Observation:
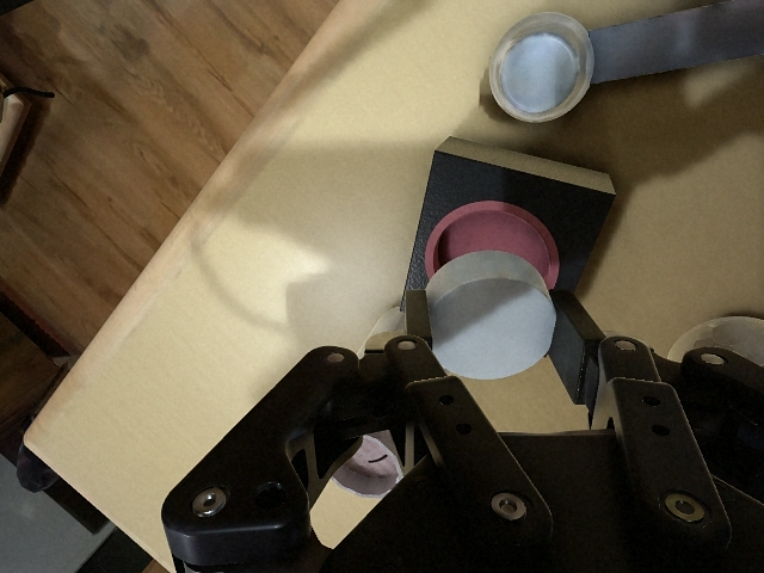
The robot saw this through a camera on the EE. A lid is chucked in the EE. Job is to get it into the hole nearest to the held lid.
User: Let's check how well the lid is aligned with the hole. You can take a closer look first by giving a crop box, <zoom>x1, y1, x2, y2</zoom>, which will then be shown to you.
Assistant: <zoom>400, 180, 680, 460</zoom>
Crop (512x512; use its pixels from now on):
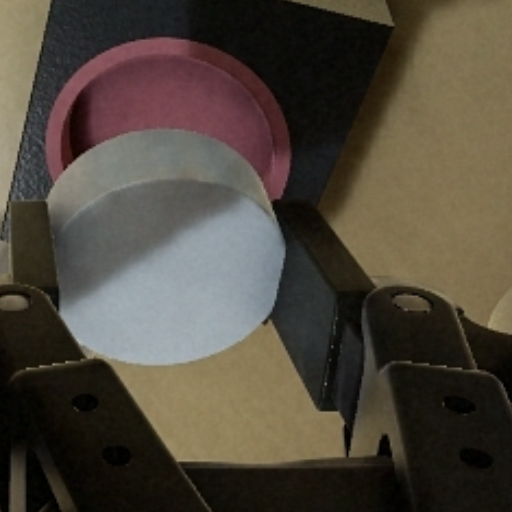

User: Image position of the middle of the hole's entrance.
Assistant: [162, 155]

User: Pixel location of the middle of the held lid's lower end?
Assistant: [152, 225]

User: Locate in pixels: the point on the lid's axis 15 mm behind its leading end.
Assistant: [163, 273]

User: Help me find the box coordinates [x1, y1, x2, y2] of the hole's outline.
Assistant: [60, 54, 273, 246]

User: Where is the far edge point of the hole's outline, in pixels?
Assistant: [138, 242]

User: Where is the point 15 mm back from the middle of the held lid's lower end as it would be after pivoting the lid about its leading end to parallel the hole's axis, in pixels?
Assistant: [142, 264]

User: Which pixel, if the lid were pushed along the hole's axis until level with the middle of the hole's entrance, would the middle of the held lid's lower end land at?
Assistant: [175, 144]

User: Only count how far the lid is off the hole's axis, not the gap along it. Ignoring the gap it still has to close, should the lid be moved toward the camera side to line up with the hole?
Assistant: No

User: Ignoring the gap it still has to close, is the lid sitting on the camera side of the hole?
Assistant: Yes

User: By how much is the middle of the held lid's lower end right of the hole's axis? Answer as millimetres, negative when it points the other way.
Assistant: 2.1

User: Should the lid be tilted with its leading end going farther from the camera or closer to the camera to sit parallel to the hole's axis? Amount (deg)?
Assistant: Farther, 4°

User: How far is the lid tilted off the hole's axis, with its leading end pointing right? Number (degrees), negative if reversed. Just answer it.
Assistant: -16

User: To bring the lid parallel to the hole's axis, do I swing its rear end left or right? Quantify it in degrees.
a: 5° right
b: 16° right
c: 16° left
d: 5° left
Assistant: c

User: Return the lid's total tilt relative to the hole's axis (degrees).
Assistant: 16°
